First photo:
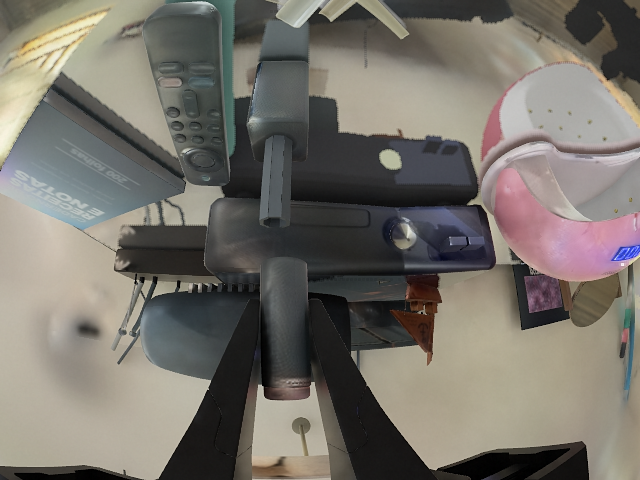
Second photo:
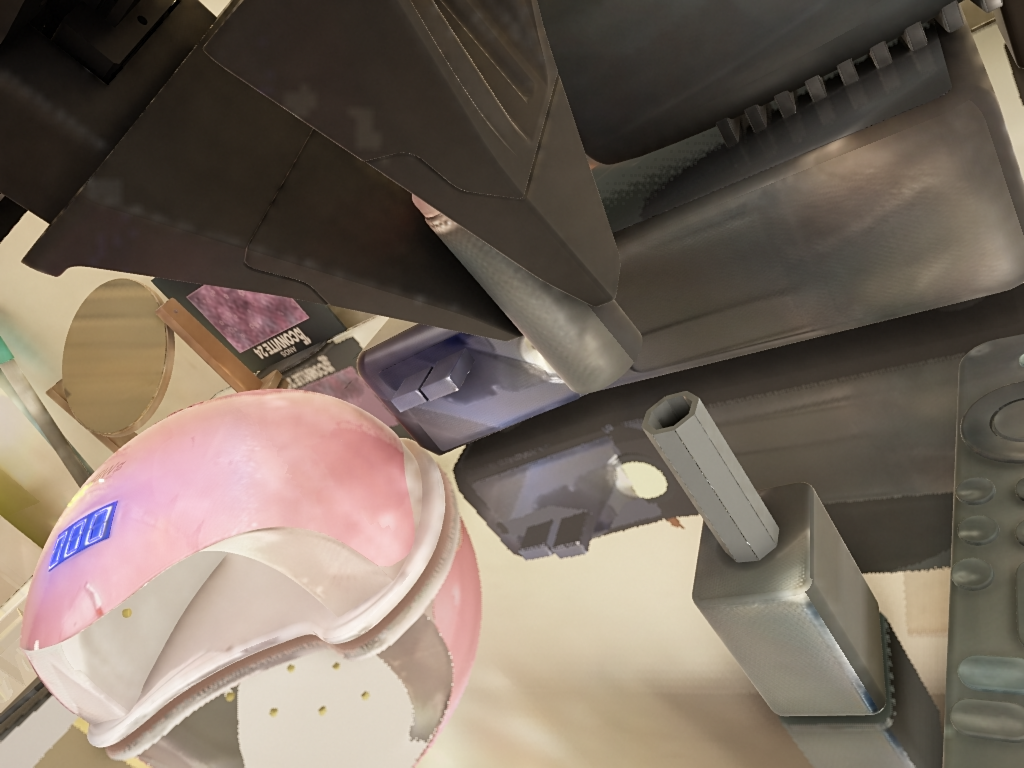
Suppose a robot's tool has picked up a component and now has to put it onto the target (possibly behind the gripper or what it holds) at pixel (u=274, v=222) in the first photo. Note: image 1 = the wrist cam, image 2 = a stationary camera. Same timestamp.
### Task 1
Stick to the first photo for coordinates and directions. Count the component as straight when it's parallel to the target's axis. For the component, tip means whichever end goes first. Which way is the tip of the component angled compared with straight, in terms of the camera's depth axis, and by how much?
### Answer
Away from the camera, 8°
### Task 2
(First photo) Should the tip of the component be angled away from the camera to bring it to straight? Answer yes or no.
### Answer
no
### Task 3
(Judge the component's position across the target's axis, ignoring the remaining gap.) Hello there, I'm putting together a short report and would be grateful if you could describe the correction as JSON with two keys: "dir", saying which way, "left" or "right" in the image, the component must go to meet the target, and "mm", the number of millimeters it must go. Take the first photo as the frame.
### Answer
{"dir": "left", "mm": 3.8}
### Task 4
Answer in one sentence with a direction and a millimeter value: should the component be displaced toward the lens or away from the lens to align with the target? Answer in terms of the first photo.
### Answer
It should be displaced 3.5 mm away from the lens.
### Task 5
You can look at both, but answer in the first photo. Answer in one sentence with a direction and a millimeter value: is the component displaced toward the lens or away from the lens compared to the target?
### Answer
It is displaced 3.5 mm toward the lens.
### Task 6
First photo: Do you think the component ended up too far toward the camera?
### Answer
Yes
